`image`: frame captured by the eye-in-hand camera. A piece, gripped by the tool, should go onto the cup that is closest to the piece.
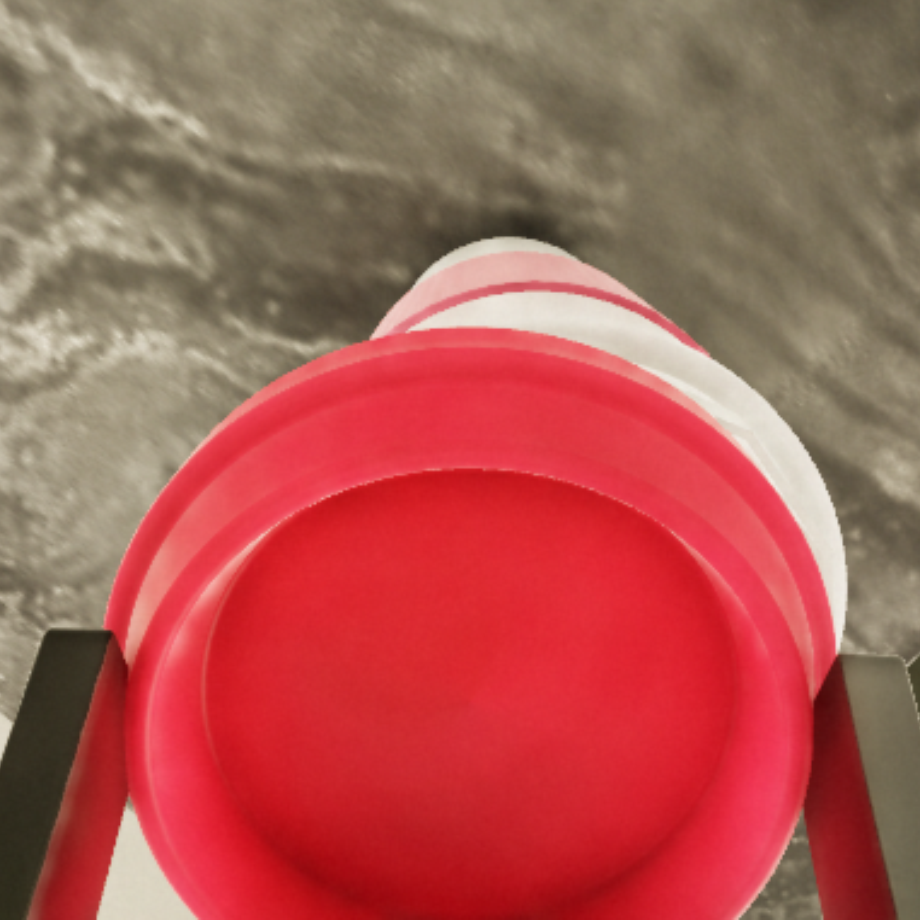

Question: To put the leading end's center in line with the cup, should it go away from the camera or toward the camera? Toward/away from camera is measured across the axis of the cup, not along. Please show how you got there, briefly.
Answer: Leading end at (471, 652), cup at (557, 644)
Gap along the axis ≈ 8.9 mm
Pushed straight on, it lands at (471, 619)
Its miss has a component of 33.2 px toward the camera
Scale that way ≈ 6.41 px/mm
Offset = 33.2 / 6.41 = 5.2 mm
=> away

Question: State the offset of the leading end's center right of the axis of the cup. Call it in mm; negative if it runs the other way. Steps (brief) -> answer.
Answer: Leading end at (471, 652), cup at (557, 644)
Gap along the axis ≈ 8.9 mm
Pushed straight on, it lands at (471, 619)
Its miss has a component of 83.4 px left
Scale that way ≈ 7.07 px/mm
Offset = 83.4 / 7.07 = 11.8 mm
=> -11.8

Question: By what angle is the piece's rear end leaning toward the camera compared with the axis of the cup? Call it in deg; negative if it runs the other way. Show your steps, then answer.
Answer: If it were straight, the piece would be seen about 30° from end-on
It's seen about 32° from end-on
Its rear end leans 32 - 30 = 2° away from the camera, so its leading end points toward the camera
=> -2

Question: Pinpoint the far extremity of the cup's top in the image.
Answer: (577, 886)

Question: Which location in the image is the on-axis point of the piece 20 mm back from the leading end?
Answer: (469, 747)

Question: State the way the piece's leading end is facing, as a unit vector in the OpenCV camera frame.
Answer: [-0.01, -0.28, 0.96]

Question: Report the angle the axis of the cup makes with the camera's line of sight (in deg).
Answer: 30°

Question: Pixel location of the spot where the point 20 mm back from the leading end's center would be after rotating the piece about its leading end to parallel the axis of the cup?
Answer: (472, 741)

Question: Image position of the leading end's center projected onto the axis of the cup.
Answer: (562, 678)
